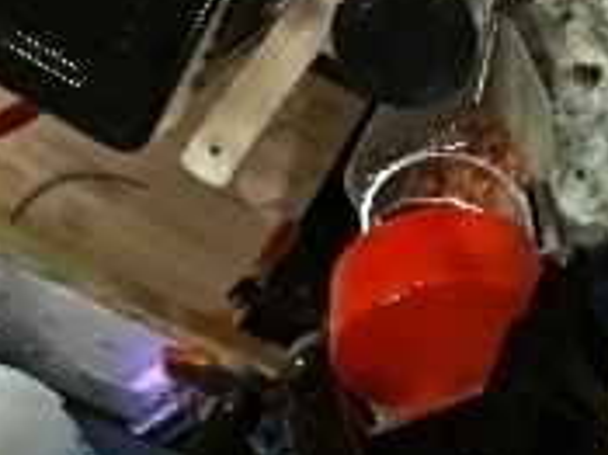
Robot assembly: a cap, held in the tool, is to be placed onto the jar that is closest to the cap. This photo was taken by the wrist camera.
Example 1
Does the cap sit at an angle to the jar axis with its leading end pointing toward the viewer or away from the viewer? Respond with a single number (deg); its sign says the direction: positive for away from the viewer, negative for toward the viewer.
-9
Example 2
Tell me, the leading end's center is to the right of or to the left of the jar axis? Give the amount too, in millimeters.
Right, 1.5 mm
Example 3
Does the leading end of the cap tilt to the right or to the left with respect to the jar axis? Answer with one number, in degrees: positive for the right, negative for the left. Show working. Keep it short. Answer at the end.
Leading end at (439, 283)
20 mm back along its center line: (447, 347)
If it were straight, that would be at (428, 336)
The difference has a component of 20.8 px to the right
At about 4.13 px/mm, that's 20.8 / 4.13 = 5.0 mm
Its back end leans asin(5.0 / 20) = 14° that way, so its leading end points to the left
Answer: -14
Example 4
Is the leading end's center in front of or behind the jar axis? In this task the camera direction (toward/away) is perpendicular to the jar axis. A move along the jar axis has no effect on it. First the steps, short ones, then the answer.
Leading end at (439, 283), jar at (437, 270)
Gap along the axis ≈ 11.5 mm
Pushed straight on, it lands at (445, 257)
Its miss has a component of 14.5 px toward the viewer
Scale that way ≈ 2.8 px/mm
Offset = 14.5 / 2.8 = 5.2 mm
Answer: In front
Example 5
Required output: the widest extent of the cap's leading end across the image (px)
211 px
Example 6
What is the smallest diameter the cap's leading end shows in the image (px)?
138 px
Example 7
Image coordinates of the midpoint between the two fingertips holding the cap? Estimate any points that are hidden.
(454, 236)
